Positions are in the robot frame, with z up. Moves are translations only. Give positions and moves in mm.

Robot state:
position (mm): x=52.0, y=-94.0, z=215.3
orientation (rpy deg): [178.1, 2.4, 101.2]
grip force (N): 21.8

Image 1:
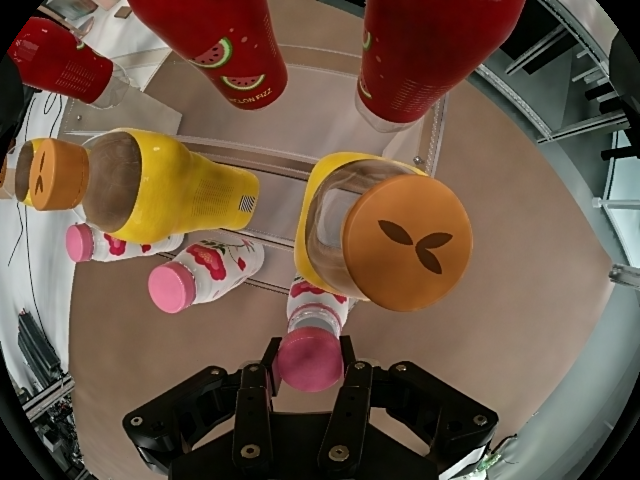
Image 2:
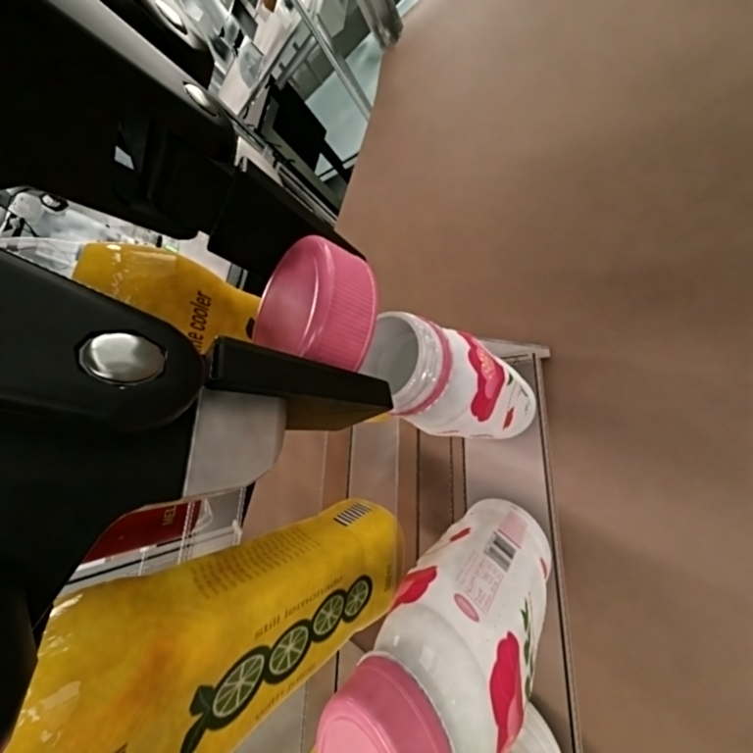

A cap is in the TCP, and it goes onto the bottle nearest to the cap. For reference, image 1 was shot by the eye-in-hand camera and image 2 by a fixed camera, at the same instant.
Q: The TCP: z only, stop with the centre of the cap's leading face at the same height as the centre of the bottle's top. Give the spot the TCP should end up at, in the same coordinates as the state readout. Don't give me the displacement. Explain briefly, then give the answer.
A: Now at x=52.0, y=-94.0, z=215.3
Move by x=0.0, y=0.0, z=-26.2
x: 52.0 + 0.0 = 52.0
y: -94.0 + 0.0 = -94.0
z: 215.3 - 26.2 = 189.1
Final answer: x=52.0, y=-94.0, z=189.1
